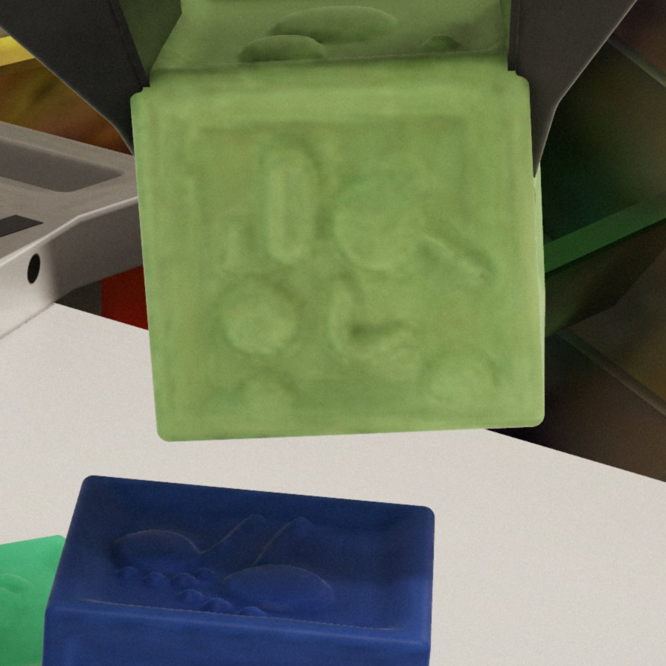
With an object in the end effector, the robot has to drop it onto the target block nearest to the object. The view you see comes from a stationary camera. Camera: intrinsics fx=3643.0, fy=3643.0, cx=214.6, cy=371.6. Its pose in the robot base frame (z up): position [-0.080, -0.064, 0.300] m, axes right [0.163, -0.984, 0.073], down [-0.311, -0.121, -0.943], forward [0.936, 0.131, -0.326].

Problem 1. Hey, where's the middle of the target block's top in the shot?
(248, 552)

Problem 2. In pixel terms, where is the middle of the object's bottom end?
(359, 372)

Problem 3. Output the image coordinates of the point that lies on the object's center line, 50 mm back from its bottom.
(339, 38)

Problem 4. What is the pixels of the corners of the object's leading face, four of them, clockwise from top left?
(192, 318), (545, 304), (544, 432), (156, 445)

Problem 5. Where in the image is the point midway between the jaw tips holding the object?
(343, 175)

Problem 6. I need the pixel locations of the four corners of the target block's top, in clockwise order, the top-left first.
(82, 471), (434, 503), (432, 643), (44, 607)

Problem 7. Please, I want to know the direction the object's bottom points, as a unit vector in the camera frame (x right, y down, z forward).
[0.07, 0.94, 0.33]

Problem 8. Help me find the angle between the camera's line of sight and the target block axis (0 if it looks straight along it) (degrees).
68 degrees

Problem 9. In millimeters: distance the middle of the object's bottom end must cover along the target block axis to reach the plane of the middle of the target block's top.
24.1 mm

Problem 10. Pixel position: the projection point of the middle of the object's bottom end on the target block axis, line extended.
(261, 395)

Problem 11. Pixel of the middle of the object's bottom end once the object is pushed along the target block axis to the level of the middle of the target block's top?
(345, 525)

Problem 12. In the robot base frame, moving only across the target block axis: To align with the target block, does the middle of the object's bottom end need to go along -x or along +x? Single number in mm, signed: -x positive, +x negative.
15.6

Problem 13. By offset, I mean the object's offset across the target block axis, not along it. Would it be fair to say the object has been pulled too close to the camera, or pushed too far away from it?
pushed

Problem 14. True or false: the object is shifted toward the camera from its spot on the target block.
False

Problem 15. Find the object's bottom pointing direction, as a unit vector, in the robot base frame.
[0.03, -0.14, -0.99]

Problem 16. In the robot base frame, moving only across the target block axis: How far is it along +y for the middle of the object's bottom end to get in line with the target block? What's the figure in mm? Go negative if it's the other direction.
12.1

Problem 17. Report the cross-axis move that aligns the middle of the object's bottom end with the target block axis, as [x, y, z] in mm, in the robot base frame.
[-15.6, 12.1, 0.0]

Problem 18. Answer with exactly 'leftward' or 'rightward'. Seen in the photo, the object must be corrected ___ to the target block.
leftward

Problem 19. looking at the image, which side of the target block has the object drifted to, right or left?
right

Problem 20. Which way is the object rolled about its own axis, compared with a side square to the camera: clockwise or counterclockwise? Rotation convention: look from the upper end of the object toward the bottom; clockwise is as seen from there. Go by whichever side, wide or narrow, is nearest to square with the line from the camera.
Clockwise

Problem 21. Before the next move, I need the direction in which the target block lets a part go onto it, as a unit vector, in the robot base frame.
[0.00, 0.00, -1.00]

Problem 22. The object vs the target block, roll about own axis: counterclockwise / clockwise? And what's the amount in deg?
Clockwise, 1 degree

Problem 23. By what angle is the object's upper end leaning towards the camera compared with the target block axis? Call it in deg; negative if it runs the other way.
1

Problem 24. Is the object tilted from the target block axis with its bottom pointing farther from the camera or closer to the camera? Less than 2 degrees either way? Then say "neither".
neither

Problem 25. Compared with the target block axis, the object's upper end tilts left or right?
Left
